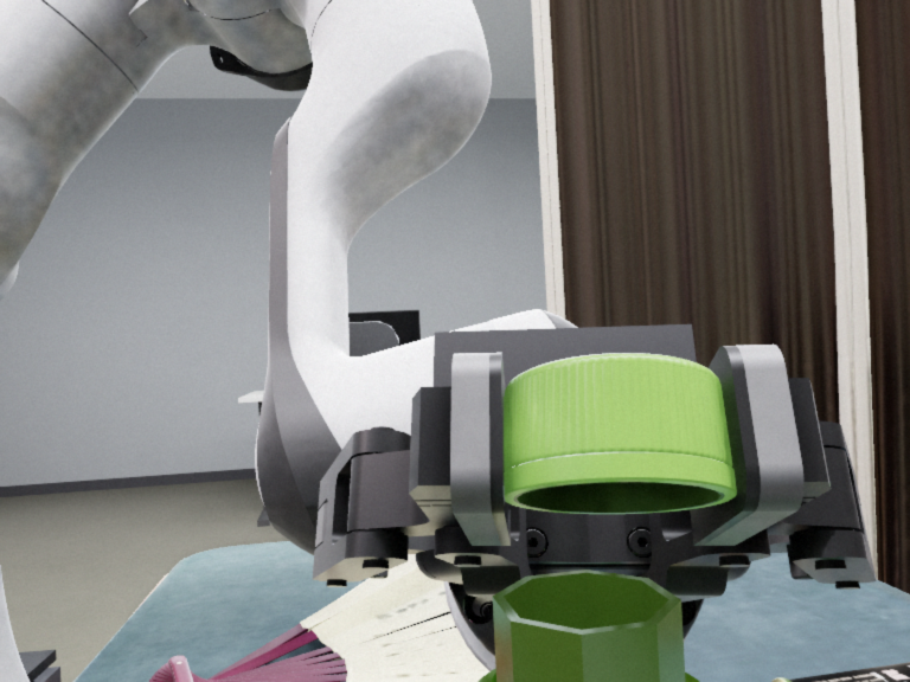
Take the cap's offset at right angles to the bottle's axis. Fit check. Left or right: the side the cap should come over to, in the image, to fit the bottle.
Left
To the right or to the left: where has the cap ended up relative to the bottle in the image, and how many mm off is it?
To the right, 4.9 mm
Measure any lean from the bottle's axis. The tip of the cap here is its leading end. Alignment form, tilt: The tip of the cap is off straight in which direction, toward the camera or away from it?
The tip is off straight by 21° toward the camera.
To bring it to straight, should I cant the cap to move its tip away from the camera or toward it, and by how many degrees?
Tip away from the camera, 21°
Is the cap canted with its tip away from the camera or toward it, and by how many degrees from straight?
Tip toward the camera, 21°
